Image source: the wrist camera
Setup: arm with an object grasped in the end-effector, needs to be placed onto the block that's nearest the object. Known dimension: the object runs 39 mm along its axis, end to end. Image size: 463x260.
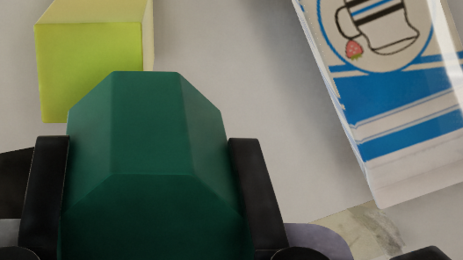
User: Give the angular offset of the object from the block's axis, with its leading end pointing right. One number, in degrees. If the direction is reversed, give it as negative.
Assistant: -8

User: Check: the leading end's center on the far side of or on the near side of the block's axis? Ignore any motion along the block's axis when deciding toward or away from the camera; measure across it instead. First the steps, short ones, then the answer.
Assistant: Leading end at [144, 136], block at [89, 74]
Gap along the axis ≈ 22.5 mm
Pushed straight on, it lands at [149, 104]
Its miss has a component of 13.1 px to the far side
Scale that way ≈ 3.39 px/mm
Offset = 13.1 / 3.39 = 3.9 mm
Answer: far side

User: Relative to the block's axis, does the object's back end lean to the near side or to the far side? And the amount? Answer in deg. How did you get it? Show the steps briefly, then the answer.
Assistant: Leading end at [144, 136]
30 mm back along its center line: [149, 217]
If it were straight, that would be at [136, 194]
The difference has a component of 21.5 px to the far side
At about 4.23 px/mm, that's 21.5 / 4.23 = 5.1 mm
Its back end leans asin(5.1 / 30) = 10° that way, so its leading end points to the near side
Answer: far side, 10°

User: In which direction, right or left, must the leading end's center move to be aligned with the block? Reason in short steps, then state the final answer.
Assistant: Leading end at [144, 136], block at [89, 74]
Gap along the axis ≈ 22.5 mm
Pushed straight on, it lands at [149, 104]
Its miss has a component of 64.9 px right
Scale that way ≈ 3.61 px/mm
Offset = 64.9 / 3.61 = 18.0 mm
Answer: left

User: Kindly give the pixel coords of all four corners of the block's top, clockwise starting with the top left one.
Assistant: [31, 23], [142, 21], [145, 123], [40, 124]

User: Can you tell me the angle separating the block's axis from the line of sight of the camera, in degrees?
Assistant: 20°

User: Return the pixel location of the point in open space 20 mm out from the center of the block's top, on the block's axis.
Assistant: [79, 100]

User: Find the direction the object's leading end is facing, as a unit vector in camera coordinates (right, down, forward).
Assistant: [-0.02, -0.51, 0.86]

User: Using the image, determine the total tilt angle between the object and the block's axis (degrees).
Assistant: 13°
